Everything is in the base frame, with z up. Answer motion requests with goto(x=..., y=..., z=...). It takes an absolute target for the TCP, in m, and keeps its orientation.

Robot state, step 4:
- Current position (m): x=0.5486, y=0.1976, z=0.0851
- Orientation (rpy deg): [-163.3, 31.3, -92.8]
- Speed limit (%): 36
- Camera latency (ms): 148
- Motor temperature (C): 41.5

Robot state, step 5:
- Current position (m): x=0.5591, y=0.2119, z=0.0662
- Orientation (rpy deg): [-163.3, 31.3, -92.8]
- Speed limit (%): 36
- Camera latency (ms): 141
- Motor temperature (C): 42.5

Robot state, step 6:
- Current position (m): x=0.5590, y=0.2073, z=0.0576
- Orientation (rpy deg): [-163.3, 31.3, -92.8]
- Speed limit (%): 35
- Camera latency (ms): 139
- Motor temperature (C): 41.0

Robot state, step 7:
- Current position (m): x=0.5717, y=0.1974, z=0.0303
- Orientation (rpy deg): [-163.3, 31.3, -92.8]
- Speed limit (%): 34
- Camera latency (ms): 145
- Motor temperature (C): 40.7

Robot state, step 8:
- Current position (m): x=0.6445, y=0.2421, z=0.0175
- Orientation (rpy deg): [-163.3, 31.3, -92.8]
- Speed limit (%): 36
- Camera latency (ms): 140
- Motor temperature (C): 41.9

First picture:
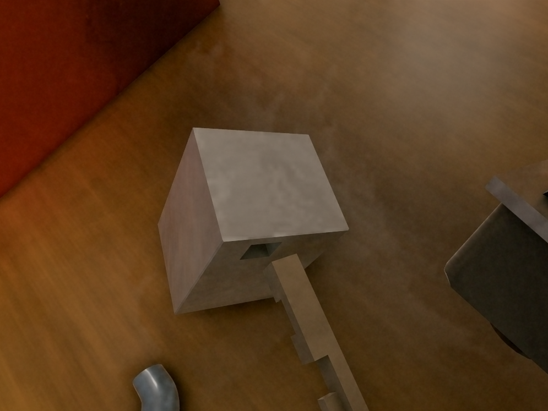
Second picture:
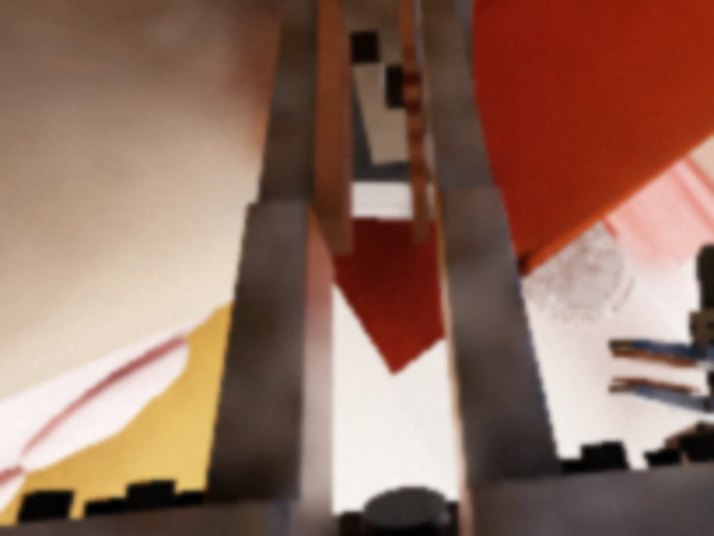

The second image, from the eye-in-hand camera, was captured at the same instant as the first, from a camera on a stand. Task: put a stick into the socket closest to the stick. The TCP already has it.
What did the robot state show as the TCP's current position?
x=0.6445, y=0.2421, z=0.0175
